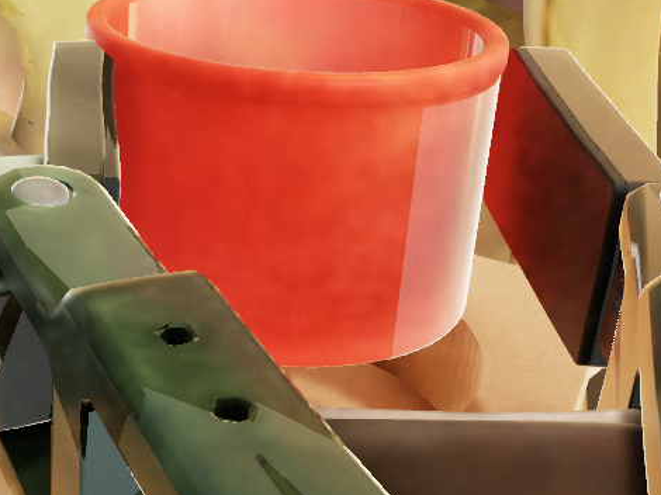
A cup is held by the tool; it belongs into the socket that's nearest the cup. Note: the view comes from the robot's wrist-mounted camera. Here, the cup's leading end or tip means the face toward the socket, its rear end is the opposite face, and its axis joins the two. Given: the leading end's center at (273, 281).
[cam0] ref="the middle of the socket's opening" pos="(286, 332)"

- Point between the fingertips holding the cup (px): (287, 114)
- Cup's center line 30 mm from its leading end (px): (290, 61)
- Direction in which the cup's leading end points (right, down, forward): [-0.03, 0.95, 0.32]

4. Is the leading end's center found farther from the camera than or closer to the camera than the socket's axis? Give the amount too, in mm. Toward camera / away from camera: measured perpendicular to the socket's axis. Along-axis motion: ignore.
Farther, 2.2 mm

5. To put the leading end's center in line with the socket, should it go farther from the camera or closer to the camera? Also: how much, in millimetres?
Closer, 2.2 mm

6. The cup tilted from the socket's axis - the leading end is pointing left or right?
Right

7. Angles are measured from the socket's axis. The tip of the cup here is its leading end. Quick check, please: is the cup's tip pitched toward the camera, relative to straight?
Yes

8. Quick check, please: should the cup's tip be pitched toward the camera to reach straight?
No
